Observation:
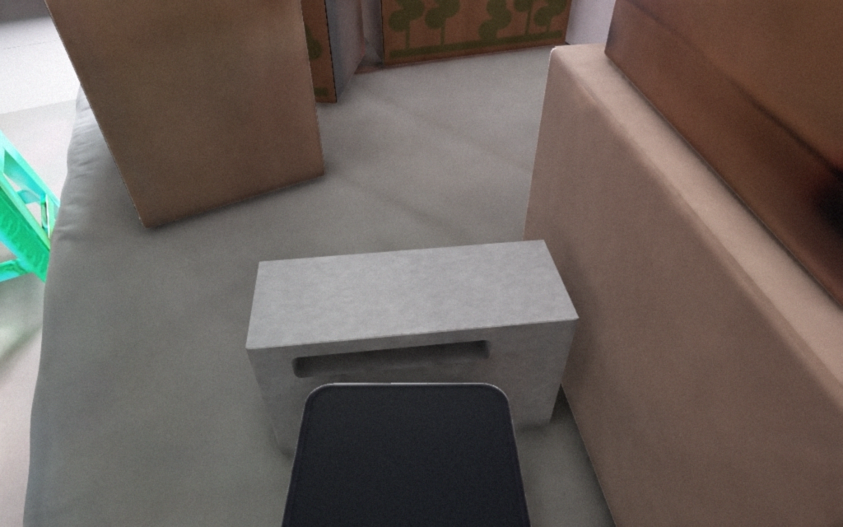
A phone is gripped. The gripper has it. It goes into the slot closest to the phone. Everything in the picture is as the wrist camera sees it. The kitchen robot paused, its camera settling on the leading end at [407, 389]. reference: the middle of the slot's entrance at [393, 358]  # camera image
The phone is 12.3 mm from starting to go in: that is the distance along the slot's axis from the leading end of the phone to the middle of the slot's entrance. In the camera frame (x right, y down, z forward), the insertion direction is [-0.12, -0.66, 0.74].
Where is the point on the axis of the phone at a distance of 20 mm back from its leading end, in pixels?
[407, 432]
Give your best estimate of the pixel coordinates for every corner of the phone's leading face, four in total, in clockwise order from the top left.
[319, 381], [494, 380], [492, 396], [322, 397]
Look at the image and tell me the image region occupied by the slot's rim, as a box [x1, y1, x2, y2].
[289, 339, 491, 378]
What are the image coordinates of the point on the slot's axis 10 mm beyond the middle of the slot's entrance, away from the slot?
[395, 379]
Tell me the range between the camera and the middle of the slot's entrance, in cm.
22.3 cm
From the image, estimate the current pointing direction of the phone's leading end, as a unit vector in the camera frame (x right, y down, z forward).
[-0.02, -0.61, 0.80]
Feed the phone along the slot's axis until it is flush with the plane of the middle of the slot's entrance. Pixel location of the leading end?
[404, 364]
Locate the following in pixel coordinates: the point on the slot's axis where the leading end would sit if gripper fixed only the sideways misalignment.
[395, 384]
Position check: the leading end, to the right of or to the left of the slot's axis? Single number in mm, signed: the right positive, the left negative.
+4.4
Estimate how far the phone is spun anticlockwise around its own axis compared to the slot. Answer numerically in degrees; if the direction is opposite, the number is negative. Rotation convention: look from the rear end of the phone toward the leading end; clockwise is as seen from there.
-1.2
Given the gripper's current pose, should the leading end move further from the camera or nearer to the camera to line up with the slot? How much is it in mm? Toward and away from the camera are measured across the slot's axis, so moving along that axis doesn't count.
4.2 mm nearer
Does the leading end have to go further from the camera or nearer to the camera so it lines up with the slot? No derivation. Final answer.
Nearer
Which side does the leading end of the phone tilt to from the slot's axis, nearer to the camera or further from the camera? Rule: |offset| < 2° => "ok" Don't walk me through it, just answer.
Further
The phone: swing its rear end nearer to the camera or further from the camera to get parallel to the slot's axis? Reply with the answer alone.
Further
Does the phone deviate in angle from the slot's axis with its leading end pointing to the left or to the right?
Right
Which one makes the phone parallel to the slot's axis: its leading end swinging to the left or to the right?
Left
